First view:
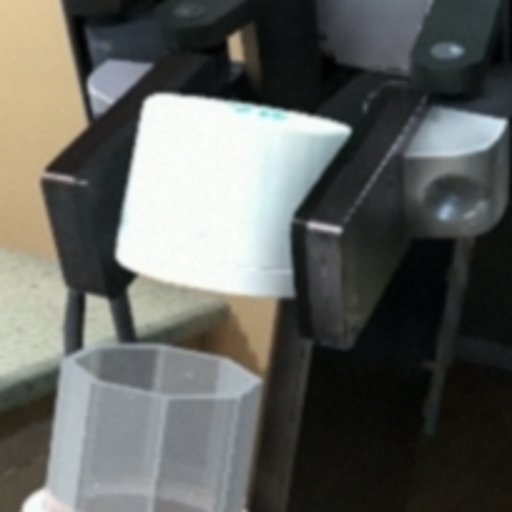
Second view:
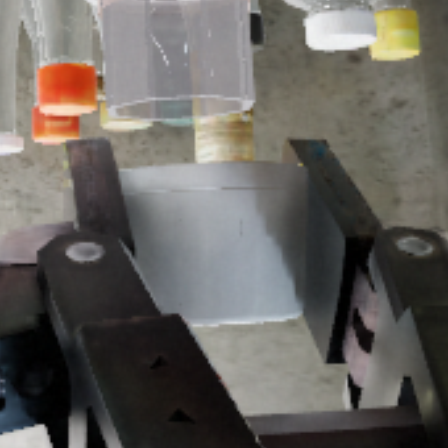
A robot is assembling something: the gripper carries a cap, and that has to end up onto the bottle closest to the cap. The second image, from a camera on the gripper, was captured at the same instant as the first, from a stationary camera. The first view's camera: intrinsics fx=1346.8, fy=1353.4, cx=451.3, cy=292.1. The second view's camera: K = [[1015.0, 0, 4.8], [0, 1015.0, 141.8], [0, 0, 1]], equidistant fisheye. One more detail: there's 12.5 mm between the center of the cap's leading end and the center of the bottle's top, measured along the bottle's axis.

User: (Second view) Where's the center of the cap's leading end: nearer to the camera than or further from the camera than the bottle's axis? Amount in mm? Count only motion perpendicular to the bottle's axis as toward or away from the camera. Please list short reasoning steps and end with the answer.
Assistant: The second view: leading end at [206, 172], bottle at [179, 109]
The first view: leading end at [229, 272], bottle at [163, 369]
Let g be the gap along the axis, d the offset away from the second view's camera, and s the offset to the right in the second view
s ≈ 3.8 mm
In the second view it looks 10.3 mm out along the axis: 0.99 g + 0.15 d = 10.3
In the first view it looks 15.1 mm out along the axis: 0.96 g - 0.25 d - 0.07 s = 15.1
Solving: g = 12.5 mm, d = -13.6 mm
Final answer: Nearer, 13.6 mm
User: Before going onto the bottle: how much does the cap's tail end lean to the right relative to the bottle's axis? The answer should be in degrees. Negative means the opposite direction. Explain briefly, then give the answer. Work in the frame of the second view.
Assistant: Leading end at [206, 172]
20 mm back along its center line: [210, 298]
If it were straight, that would be at [211, 298]
The difference has a component of 1.1 px to the left
At about 6.29 px/mm, that's 1.1 / 6.29 = 0.2 mm
Its tail end leans asin(0.2 / 20) = 1° that way, so its leading end points to the right
Final answer: -1
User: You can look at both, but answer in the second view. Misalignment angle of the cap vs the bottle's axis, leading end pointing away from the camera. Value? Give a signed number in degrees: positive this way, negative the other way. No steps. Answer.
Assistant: 0
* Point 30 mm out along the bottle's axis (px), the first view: [193, 153]
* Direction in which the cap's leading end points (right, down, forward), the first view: [-0.17, 0.97, 0.17]
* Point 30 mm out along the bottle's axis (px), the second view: [187, 282]
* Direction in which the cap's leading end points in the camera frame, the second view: [-0.02, -0.99, 0.13]
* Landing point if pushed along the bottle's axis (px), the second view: [201, 95]
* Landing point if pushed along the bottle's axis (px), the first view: [217, 355]
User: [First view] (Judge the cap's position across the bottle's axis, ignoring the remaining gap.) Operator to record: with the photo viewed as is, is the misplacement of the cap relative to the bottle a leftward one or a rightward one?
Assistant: Rightward
